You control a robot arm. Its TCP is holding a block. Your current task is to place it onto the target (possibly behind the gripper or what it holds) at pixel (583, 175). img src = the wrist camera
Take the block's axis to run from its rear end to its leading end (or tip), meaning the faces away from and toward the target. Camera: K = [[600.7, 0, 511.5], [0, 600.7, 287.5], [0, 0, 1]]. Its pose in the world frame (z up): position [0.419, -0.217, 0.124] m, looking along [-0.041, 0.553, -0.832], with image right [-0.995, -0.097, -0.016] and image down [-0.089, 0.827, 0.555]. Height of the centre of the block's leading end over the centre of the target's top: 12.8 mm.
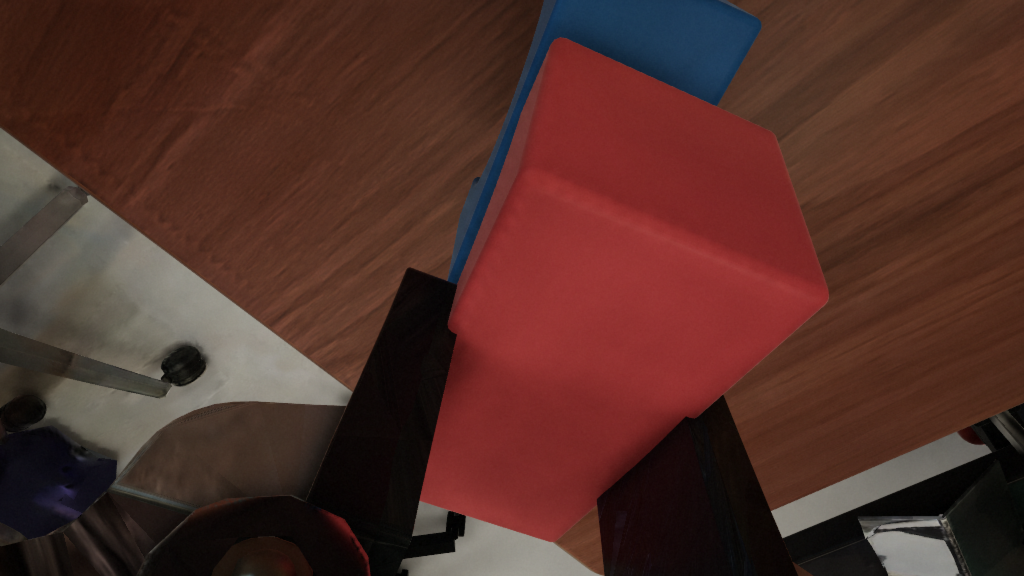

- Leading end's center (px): (564, 256)
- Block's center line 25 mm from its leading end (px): (548, 389)
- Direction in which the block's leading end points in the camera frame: [0.14, -0.68, 0.72]
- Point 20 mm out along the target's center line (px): (596, 235)
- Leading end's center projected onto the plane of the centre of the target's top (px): (560, 217)
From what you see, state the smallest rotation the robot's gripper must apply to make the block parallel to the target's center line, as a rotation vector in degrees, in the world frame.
[10, -6, 0]
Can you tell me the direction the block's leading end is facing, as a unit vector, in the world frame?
[-0.11, -0.18, -0.98]
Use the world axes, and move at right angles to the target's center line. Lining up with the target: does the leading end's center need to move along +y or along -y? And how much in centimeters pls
-y, 0.79 cm
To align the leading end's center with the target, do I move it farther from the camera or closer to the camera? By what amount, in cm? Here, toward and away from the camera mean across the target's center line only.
Closer, 0.67 cm
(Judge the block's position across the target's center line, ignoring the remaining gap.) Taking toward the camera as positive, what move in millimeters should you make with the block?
6.7 mm
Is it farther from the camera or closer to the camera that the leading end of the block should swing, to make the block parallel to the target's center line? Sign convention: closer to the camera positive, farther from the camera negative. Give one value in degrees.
-8
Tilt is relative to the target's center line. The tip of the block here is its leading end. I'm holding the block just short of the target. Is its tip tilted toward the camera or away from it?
Toward the camera.
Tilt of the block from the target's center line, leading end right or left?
Right
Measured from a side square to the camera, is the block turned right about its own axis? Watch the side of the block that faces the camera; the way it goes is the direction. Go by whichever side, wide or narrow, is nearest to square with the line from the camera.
Yes
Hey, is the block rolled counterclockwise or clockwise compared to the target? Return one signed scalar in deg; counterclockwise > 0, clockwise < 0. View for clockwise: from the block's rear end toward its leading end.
-1
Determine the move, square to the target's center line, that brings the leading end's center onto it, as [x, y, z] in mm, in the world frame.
[-2.7, -7.9, 0.0]
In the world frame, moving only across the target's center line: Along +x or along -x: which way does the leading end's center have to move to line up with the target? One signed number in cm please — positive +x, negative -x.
-0.27
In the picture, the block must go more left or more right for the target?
More right
